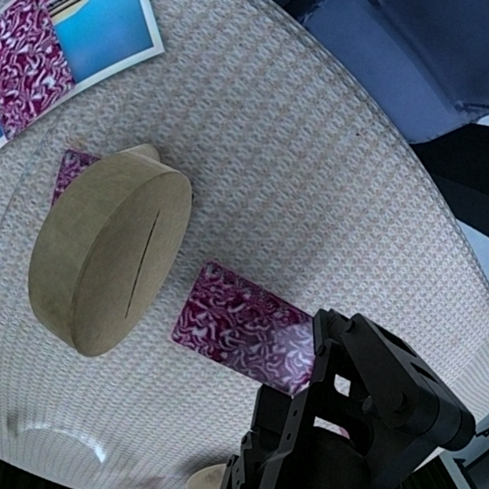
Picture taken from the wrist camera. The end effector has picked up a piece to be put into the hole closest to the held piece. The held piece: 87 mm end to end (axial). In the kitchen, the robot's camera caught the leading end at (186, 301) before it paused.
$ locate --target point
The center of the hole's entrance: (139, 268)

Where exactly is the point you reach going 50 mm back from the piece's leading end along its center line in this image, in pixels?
(265, 343)
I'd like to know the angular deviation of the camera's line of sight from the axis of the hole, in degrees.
68 deg
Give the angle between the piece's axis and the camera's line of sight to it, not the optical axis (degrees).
85 deg
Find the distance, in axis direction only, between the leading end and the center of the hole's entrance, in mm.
20.2 mm
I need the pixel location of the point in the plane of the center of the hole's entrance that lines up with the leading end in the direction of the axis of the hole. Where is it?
(156, 284)
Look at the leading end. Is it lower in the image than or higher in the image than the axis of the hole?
lower
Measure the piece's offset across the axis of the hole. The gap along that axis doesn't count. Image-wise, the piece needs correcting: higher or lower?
Higher
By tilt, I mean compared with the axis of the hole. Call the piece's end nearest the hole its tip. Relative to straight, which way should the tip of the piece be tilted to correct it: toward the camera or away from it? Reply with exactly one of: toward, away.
away
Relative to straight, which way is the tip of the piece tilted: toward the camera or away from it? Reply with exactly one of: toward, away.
toward
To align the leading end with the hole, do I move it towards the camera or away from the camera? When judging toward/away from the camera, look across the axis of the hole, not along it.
towards
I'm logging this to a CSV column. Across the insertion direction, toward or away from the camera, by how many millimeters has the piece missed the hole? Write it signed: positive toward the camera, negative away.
-34.0
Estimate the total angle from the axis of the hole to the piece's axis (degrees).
6 deg
